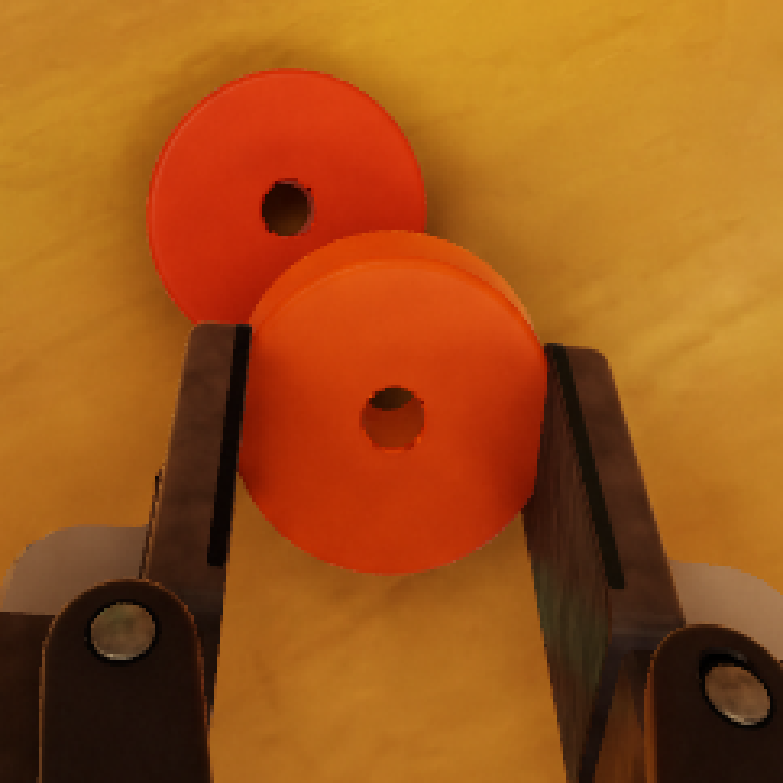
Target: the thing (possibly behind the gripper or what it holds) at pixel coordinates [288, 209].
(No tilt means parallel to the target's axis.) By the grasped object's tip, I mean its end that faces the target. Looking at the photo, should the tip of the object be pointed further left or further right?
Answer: It should be pointed further left.
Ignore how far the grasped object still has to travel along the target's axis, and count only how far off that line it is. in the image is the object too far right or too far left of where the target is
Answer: too far right
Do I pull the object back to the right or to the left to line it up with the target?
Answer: left
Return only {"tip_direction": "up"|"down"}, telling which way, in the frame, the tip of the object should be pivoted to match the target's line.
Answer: {"tip_direction": "down"}
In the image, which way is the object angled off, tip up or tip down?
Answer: Tip up
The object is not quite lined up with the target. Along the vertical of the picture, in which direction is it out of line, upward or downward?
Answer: Downward
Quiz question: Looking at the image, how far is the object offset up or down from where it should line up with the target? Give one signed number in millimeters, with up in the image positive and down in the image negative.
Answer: -19.5 mm
